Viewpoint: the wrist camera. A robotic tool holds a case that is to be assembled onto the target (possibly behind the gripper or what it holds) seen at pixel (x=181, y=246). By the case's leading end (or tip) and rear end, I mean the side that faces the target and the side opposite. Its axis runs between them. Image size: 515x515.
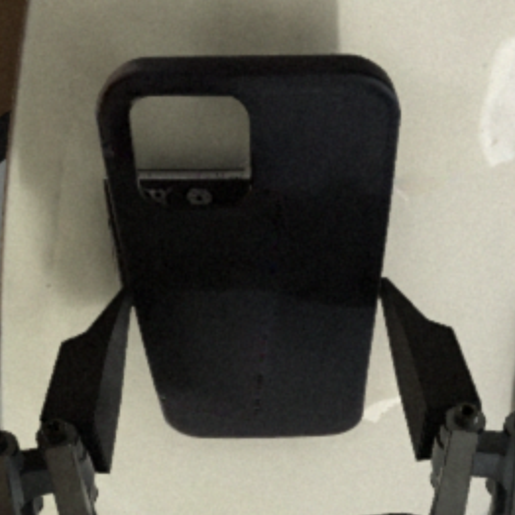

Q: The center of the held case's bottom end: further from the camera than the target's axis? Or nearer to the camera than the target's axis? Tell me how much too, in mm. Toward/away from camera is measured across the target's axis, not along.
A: nearer, 6.5 mm

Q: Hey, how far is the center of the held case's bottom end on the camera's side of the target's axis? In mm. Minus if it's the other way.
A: 6.5

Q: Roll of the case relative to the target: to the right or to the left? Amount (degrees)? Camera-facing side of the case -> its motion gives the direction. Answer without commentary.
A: right, 0.2°

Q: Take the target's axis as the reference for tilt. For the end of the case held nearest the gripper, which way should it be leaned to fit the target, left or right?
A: left

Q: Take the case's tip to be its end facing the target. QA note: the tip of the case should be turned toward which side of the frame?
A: Right

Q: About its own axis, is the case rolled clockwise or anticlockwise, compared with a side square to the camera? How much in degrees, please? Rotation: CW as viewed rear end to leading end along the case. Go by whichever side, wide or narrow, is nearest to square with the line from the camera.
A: anticlockwise, 1.5°

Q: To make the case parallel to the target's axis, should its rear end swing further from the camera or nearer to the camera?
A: nearer

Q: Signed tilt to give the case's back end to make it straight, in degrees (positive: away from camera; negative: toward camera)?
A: -13.7°

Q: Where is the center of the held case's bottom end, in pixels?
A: (256, 282)

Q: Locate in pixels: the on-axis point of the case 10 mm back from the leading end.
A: (256, 306)

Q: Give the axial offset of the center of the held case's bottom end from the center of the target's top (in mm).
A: 22.9 mm

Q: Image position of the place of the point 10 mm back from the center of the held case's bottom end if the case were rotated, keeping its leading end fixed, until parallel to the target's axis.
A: (254, 299)

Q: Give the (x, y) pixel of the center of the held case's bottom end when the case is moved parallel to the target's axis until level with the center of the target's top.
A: (259, 246)
